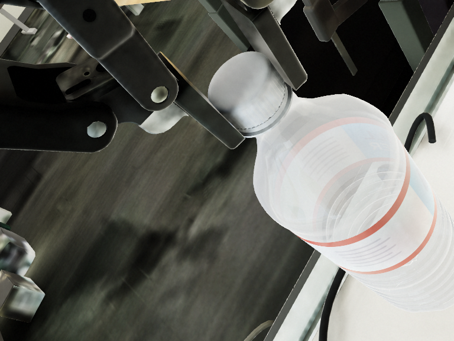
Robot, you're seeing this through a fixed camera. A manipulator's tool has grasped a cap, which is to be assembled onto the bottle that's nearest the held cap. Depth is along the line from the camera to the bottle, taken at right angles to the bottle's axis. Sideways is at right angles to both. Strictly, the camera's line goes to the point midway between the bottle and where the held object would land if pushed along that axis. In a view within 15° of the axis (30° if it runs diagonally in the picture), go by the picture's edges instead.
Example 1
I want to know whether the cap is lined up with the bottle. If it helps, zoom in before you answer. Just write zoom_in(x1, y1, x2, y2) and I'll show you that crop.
zoom_in(230, 50, 360, 180)
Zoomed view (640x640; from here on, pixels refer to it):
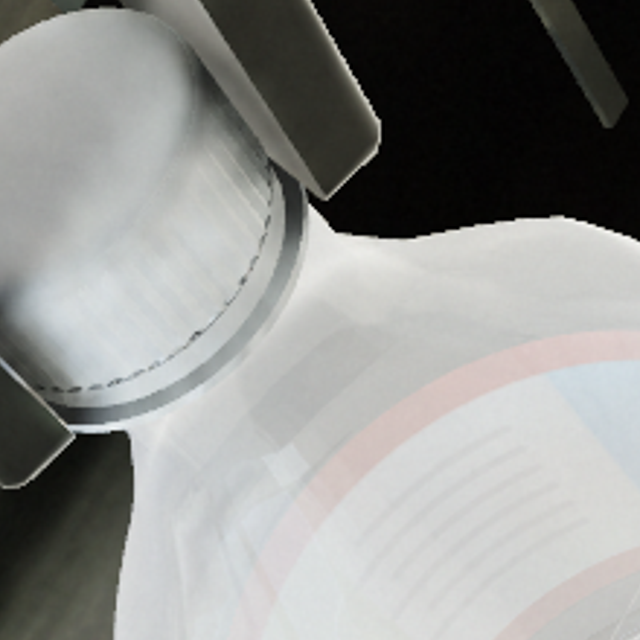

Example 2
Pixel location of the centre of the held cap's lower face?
(144, 276)

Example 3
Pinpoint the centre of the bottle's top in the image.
(242, 346)

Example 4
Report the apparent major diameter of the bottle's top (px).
300

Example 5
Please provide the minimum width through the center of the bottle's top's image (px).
192

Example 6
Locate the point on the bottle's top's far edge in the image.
(177, 281)

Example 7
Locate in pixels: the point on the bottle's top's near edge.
(315, 419)

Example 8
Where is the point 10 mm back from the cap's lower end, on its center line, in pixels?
(79, 201)

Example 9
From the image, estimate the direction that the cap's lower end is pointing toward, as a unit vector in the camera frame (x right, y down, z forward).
[0.53, 0.43, 0.73]

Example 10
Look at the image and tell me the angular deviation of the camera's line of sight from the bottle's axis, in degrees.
50

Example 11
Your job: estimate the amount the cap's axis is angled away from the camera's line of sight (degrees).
46

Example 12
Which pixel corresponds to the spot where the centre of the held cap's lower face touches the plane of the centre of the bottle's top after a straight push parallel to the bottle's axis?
(230, 362)

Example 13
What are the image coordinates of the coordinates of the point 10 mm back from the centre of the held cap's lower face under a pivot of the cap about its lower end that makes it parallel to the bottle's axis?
(67, 199)

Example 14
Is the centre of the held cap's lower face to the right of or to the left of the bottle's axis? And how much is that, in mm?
1.6 mm left

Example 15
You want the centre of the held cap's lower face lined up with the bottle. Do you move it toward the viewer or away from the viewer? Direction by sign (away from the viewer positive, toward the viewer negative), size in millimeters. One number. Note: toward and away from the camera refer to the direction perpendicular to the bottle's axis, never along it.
+0.3

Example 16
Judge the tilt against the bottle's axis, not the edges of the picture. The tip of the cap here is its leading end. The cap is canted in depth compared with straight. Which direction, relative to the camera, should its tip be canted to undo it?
Toward the camera

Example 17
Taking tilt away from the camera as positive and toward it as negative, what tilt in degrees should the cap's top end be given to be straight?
+7°

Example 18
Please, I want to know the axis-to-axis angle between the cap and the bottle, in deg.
7
